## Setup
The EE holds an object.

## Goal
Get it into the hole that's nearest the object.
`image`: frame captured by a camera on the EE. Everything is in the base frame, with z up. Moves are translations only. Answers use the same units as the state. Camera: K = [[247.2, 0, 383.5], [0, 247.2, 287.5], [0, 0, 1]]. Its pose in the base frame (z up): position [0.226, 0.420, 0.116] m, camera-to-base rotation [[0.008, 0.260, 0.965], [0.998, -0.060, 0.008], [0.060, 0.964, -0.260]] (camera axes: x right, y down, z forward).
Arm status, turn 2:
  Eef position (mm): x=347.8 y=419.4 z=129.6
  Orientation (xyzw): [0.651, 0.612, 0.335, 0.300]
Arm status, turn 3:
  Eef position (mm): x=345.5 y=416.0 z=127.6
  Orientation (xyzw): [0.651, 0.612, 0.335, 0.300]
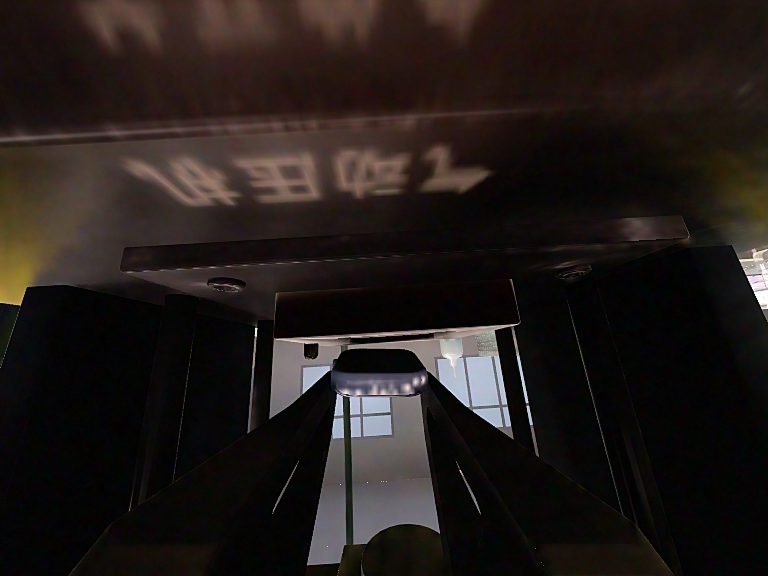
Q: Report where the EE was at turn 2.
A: x=347.8 y=419.4 z=129.6
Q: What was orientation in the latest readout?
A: [0.651, 0.612, 0.335, 0.300]
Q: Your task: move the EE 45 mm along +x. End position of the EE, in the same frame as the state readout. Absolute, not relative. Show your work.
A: Now at x=345.5 y=416.0 z=127.6
Move by x=45.0 y=0.0 z=0.0
x: 345.5 + 45.0 = 390.5
y: 416.0 + 0.0 = 416.0
z: 127.6 + 0.0 = 127.6
=> x=390.5 y=416.0 z=127.6
